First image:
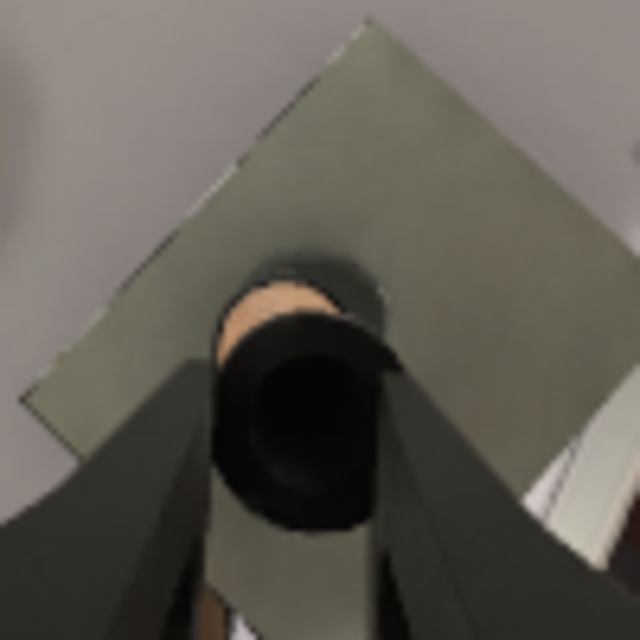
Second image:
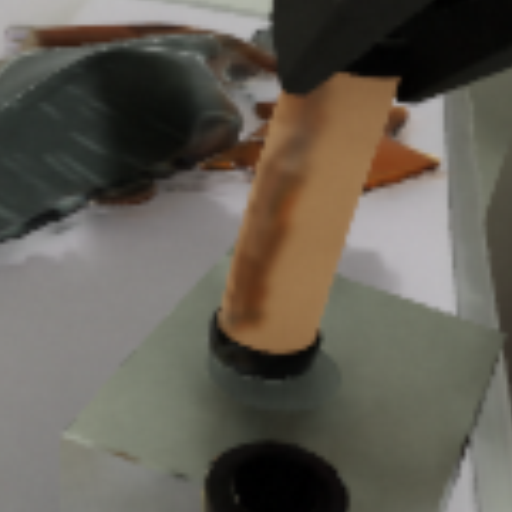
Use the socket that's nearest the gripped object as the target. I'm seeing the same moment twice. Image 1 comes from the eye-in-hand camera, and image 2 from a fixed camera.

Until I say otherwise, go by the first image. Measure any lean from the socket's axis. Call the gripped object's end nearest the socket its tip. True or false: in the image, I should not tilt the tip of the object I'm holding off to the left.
True
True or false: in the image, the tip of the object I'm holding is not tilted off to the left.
False
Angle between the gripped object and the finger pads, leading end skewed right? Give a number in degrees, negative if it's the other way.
-1
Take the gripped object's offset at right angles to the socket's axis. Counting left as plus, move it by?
-4 mm
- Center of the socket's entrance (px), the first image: (310, 336)
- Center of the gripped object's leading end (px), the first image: (283, 346)
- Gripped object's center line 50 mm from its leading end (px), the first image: (294, 397)
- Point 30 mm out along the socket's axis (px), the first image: (312, 365)
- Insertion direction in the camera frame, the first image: [0.03, 0.16, 0.99]
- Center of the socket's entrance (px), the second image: (274, 369)
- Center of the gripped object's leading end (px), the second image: (261, 350)
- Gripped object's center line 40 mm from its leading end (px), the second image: (318, 121)
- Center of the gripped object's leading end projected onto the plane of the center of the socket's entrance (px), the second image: (256, 374)
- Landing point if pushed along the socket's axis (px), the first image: (283, 342)
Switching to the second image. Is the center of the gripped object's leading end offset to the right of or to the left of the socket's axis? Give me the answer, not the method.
Left
